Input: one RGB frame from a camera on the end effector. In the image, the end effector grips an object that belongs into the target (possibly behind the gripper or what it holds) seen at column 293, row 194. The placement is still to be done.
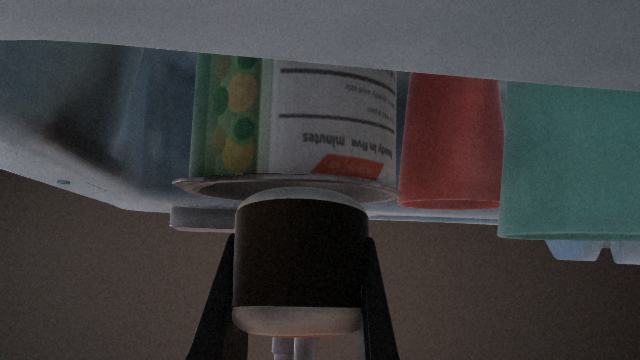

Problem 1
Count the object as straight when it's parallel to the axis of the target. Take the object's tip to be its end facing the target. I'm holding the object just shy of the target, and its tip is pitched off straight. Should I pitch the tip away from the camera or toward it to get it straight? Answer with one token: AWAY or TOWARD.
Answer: TOWARD
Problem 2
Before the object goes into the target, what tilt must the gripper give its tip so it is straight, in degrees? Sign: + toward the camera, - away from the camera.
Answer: +10°
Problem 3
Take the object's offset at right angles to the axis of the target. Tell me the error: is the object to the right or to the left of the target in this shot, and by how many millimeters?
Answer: To the right, 2.9 millimeters
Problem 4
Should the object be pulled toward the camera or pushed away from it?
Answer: pushed
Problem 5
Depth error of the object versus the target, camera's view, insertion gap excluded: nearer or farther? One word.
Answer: nearer
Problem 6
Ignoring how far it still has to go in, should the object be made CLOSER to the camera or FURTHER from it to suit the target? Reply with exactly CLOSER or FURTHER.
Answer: FURTHER
